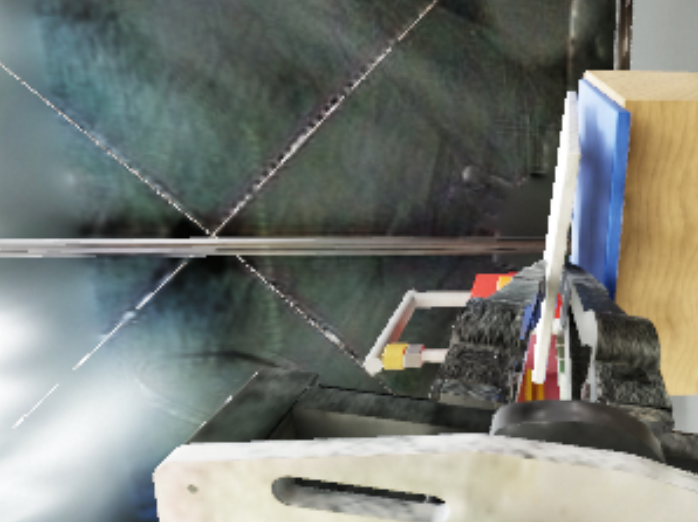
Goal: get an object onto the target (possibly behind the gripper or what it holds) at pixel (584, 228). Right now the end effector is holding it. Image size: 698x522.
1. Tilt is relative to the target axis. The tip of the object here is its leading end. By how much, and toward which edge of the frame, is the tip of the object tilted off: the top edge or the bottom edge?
7° toward the bottom edge
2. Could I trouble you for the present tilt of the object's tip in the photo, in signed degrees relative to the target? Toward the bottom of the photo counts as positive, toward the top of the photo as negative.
+7°
